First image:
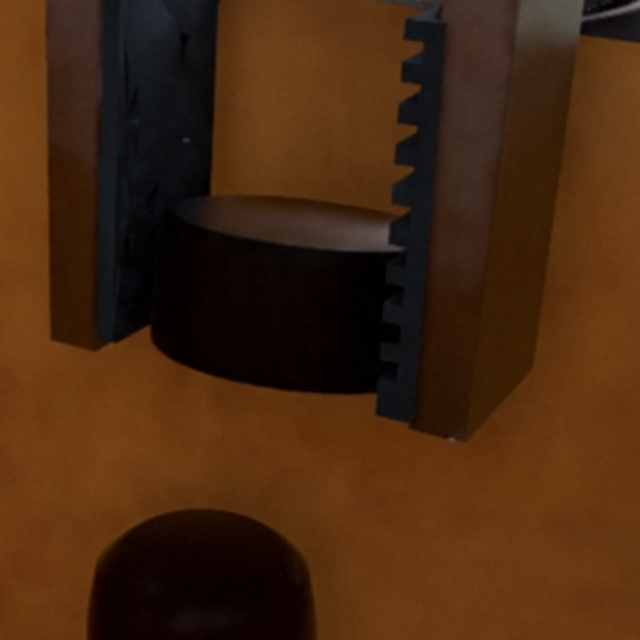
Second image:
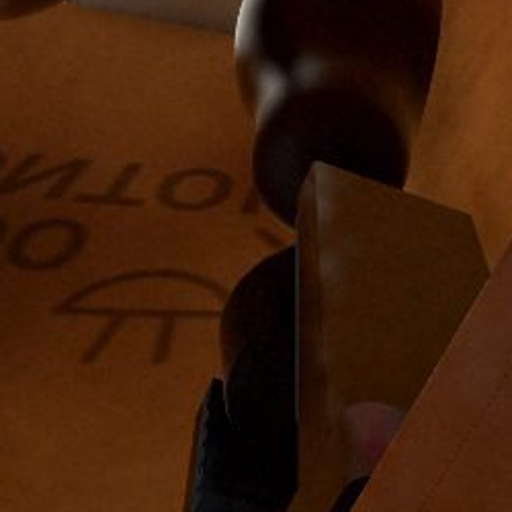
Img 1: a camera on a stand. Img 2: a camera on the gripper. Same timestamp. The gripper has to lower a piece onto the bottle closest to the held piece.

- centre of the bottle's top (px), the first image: [201, 551]
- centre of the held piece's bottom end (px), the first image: [290, 352]
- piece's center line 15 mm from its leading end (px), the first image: [305, 220]
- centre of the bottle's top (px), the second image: [326, 182]
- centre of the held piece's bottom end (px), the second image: [327, 323]
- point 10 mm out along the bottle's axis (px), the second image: [322, 212]
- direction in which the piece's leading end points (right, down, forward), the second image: [-0.13, -0.53, 0.84]
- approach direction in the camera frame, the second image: [0.09, -0.46, 0.88]
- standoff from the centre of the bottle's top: 25 mm
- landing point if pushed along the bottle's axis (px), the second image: [337, 235]
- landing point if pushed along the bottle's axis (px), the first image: [287, 547]

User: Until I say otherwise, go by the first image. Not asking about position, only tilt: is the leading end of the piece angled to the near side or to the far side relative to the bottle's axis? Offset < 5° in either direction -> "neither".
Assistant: near side

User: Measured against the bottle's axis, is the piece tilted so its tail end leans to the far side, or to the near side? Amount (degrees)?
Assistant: far side, 12°

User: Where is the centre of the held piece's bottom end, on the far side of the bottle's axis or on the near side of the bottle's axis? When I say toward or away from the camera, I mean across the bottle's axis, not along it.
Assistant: far side

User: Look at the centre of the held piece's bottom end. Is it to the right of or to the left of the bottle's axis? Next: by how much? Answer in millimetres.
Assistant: right, 10 mm

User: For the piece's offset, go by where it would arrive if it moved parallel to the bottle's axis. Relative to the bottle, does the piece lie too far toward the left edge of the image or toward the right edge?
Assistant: It lies too far toward the right edge.

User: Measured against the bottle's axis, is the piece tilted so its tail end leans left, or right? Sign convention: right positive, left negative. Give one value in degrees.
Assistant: 6

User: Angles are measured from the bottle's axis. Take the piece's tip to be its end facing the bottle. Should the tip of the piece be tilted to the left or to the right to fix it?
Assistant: The tip should be tilted to the right.

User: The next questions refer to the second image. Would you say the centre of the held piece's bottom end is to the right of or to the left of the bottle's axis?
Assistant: right

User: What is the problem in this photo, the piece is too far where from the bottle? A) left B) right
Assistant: B
